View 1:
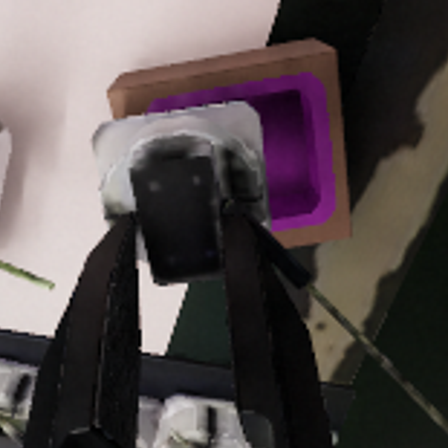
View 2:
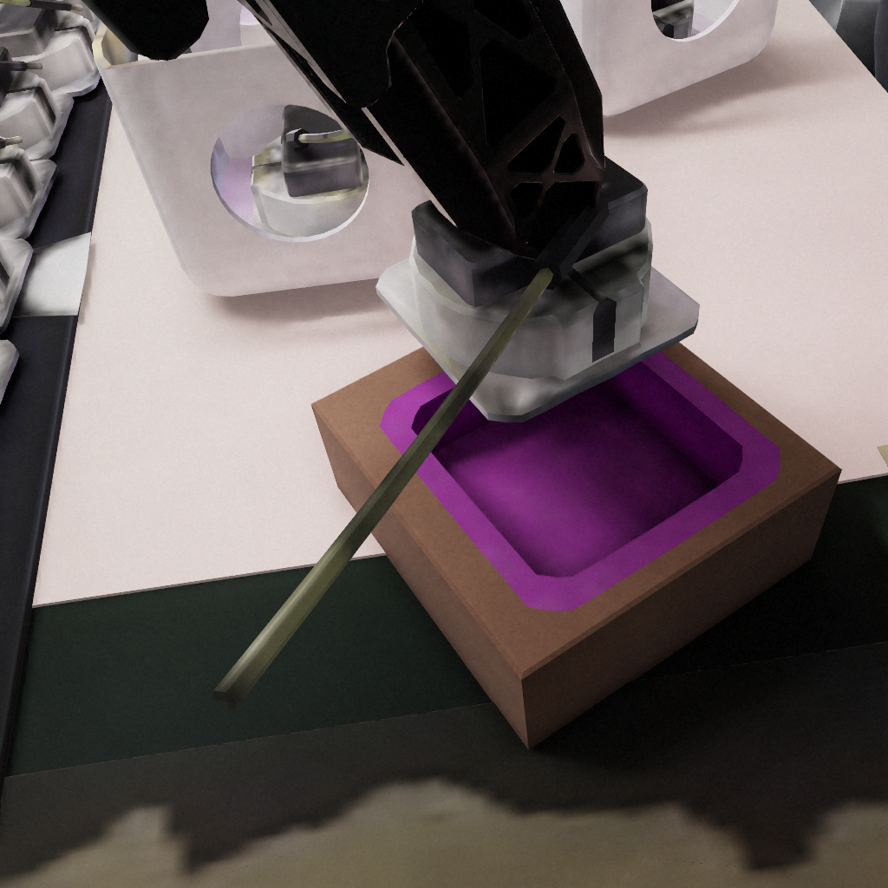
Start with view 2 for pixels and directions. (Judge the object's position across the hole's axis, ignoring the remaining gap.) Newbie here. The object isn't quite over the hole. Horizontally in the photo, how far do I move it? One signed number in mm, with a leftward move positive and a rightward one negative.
-6.8 mm

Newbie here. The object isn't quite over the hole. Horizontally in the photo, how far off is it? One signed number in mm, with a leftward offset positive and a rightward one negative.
+6.8 mm

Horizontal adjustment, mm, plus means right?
6.8 mm

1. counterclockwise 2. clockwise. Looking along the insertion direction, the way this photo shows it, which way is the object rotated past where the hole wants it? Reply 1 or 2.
2

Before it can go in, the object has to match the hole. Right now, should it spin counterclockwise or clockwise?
counterclockwise

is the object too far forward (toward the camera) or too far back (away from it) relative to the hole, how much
too far back, 19.3 mm
